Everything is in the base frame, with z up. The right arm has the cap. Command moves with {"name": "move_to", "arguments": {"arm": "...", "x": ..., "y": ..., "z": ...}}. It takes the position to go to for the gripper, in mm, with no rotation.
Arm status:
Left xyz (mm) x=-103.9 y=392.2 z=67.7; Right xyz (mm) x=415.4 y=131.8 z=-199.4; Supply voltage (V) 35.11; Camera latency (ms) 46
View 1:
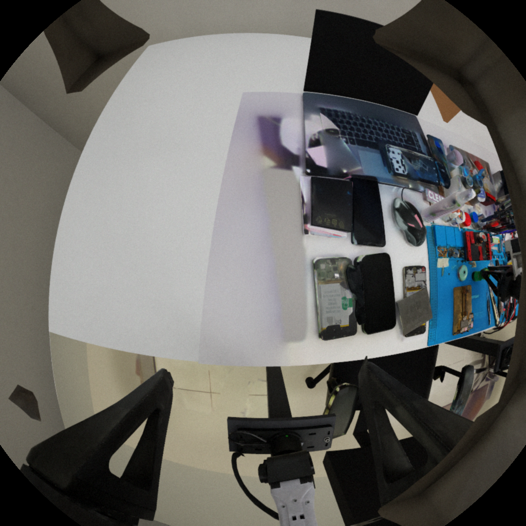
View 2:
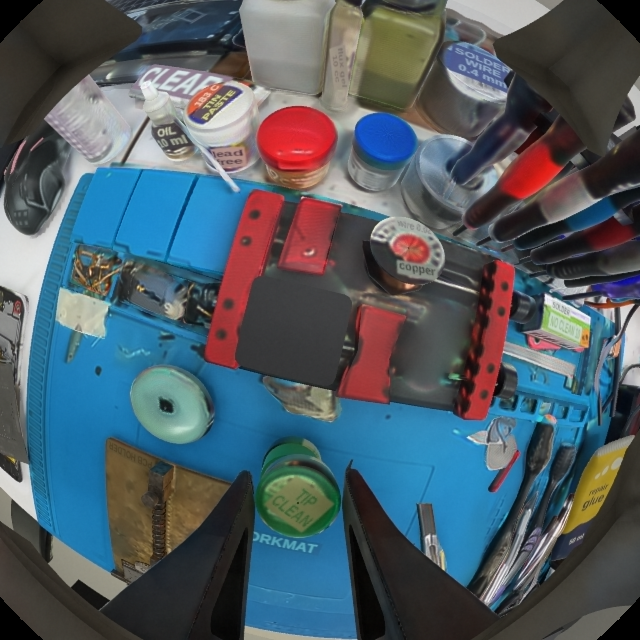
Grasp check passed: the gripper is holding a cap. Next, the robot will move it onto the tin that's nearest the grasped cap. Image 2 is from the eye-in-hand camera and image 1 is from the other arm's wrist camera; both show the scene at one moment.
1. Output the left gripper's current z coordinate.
67.7 mm
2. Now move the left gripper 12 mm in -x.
{"name": "move_to", "arguments": {"arm": "left", "x": -115.9, "y": 392.2, "z": 67.7}}
